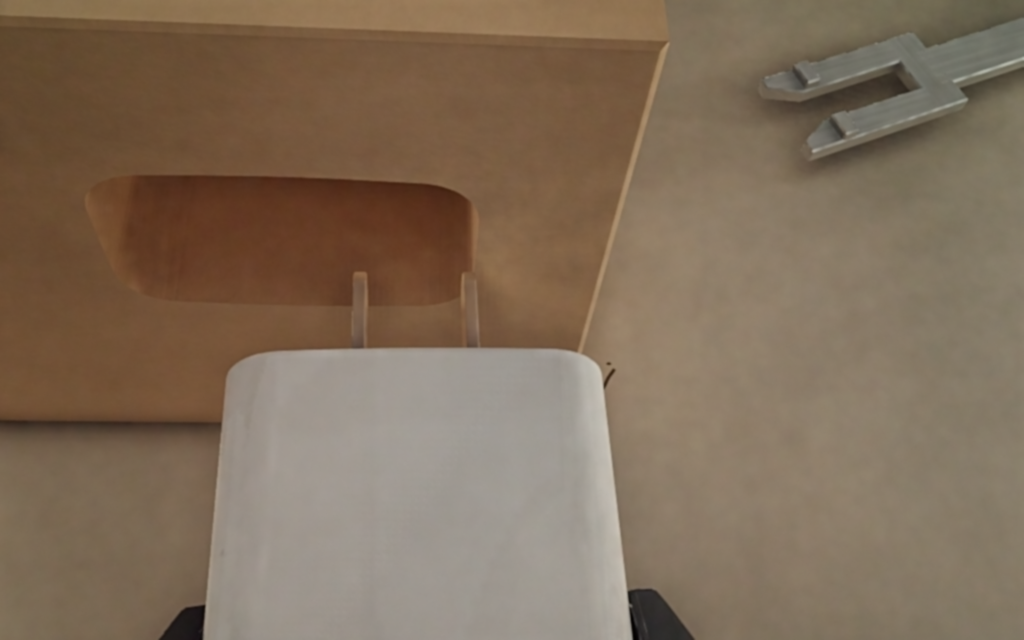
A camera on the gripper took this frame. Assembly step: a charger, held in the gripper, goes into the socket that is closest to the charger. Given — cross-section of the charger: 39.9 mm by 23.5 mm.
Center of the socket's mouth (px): [290, 247]
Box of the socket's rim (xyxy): [68, 170, 482, 308]
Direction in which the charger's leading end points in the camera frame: [-0.06, -0.85, 0.52]
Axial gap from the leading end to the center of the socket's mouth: 1 mm
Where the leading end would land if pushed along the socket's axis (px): [414, 269]
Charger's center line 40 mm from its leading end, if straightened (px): [406, 615]
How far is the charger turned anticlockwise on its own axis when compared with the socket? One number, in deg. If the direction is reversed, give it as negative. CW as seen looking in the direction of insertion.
0
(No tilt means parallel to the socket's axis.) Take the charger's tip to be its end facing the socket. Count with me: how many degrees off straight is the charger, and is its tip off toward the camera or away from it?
2 degrees, away from the camera.
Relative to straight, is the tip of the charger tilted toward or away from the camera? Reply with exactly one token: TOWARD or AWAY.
AWAY
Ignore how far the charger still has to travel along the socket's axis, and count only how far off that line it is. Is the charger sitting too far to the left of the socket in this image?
No
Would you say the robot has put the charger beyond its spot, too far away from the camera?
Yes
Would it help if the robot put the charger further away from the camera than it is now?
No
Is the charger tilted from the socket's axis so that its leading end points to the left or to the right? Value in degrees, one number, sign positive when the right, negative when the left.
-2
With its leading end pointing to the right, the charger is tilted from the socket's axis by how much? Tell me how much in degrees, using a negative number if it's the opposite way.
-2
